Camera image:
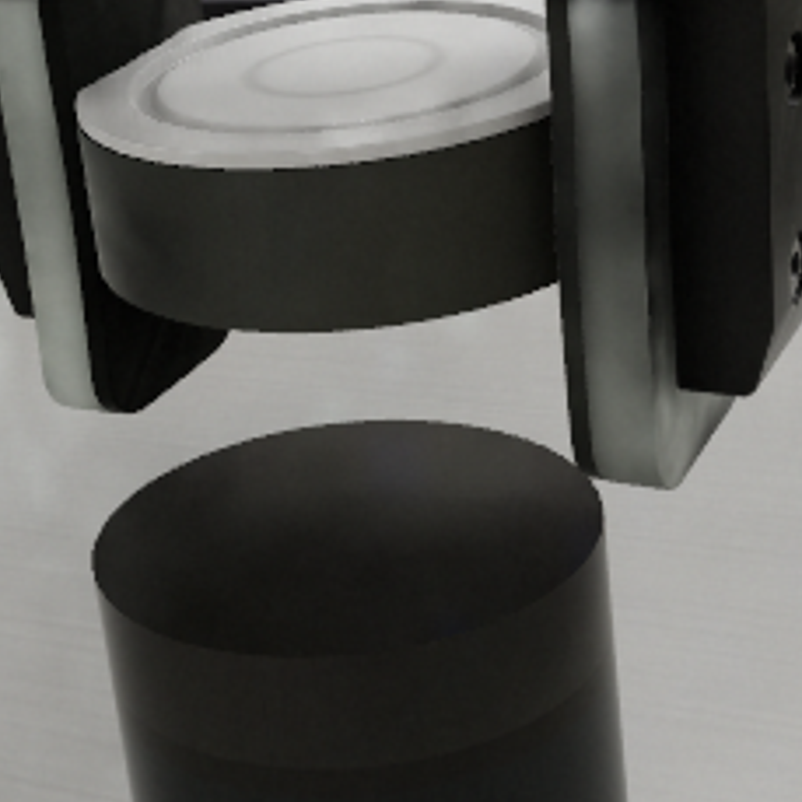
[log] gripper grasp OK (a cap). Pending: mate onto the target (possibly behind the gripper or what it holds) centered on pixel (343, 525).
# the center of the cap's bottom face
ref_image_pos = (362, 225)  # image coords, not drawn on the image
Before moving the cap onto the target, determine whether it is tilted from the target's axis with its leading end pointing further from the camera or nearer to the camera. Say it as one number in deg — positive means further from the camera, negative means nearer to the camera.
1
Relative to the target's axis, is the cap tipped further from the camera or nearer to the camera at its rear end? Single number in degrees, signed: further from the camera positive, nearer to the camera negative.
-1
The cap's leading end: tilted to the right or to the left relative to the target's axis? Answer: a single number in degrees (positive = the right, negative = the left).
0
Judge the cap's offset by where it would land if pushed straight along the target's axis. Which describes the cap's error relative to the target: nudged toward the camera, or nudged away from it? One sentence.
It's nudged away from the camera.
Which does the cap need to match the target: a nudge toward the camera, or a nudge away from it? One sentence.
It needs a nudge toward the camera.
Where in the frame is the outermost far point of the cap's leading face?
(349, 143)
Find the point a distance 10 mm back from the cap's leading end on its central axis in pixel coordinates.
(348, 100)
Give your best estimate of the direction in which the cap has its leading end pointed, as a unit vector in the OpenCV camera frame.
[0.15, 0.92, 0.35]
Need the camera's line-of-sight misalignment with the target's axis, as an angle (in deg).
63°
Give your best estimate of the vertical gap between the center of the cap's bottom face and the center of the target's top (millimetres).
24 mm
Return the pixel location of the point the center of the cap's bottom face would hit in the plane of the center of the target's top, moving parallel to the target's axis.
(396, 508)
